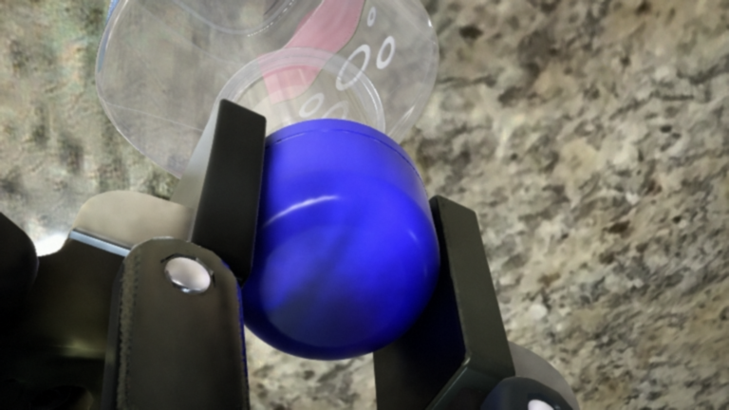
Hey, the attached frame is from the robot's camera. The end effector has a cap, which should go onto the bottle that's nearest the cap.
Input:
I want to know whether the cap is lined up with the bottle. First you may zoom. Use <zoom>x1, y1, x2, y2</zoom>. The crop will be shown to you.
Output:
<zoom>200, 60, 470, 330</zoom>
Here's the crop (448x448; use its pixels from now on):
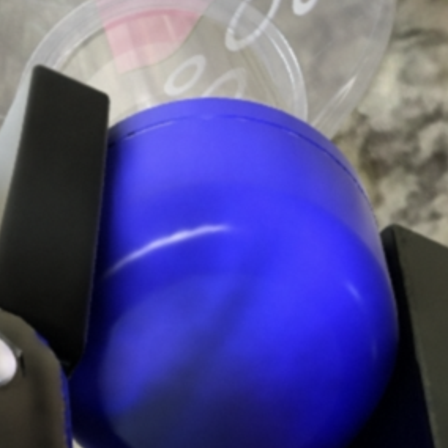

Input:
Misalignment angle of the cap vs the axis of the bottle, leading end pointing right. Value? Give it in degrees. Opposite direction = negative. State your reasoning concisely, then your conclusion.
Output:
Leading end at [209, 249]
20 mm back along its center line: [221, 372]
If it were straight, that would be at [253, 369]
The difference has a component of 31.7 px left
At about 12.65 px/mm, that's 31.7 / 12.65 = 2.5 mm
Its back end leans asin(2.5 / 20) = 7° that way, so its leading end points right
So: 7

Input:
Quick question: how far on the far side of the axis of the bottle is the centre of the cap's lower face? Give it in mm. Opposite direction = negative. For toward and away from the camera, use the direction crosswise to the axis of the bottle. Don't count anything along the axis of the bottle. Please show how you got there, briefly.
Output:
Leading end at [209, 249], bottle at [195, 210]
Gap along the axis ≈ 7.3 mm
Pushed straight on, it lands at [196, 214]
Its miss has a component of 3.8 px farther from the camera
Scale that way ≈ 9.13 px/mm
Offset = 3.8 / 9.13 = 0.4 mm
So: 0.4
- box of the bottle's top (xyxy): [63, 87, 324, 322]
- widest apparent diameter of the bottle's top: 263 px
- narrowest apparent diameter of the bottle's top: 229 px
